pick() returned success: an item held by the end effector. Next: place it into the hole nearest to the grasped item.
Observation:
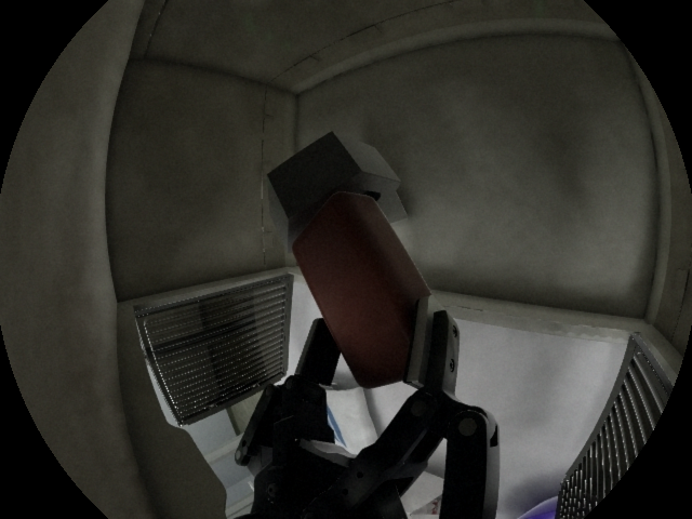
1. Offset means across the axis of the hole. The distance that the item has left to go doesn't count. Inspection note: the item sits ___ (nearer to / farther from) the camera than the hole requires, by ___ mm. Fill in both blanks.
Nearer to, 19.4 mm
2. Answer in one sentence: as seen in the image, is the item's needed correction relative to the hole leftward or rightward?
Its needed correction is rightward.
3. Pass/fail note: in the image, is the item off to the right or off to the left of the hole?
Off to the left
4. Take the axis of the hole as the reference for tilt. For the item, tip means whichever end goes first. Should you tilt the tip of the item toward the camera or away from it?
toward
